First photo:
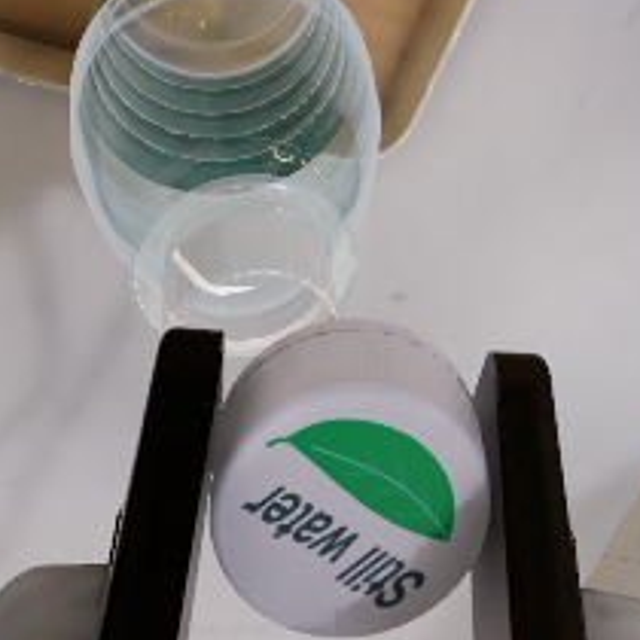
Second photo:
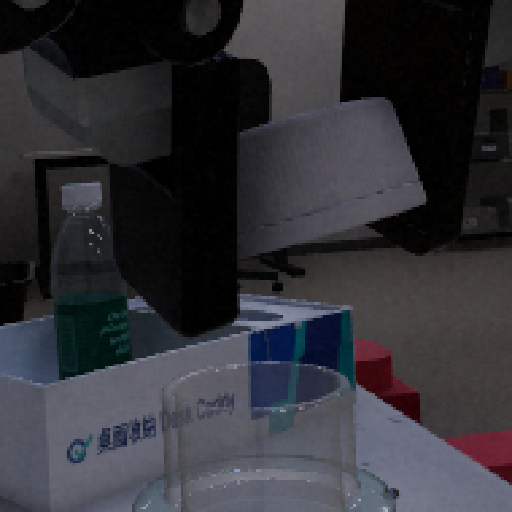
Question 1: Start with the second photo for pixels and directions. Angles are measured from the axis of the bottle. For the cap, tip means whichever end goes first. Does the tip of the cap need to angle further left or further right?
Further left

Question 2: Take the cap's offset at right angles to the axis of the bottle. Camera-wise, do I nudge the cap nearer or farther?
nearer

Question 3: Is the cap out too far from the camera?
Yes

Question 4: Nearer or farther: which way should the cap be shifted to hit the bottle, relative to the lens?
Nearer

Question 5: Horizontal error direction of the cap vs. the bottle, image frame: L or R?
R

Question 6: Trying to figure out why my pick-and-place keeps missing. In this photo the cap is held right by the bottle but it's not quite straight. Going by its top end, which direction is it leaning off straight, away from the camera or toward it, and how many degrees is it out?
Away from the camera, 5°

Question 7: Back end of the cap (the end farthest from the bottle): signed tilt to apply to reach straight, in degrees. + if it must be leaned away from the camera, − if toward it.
-5°

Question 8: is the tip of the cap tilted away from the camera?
no
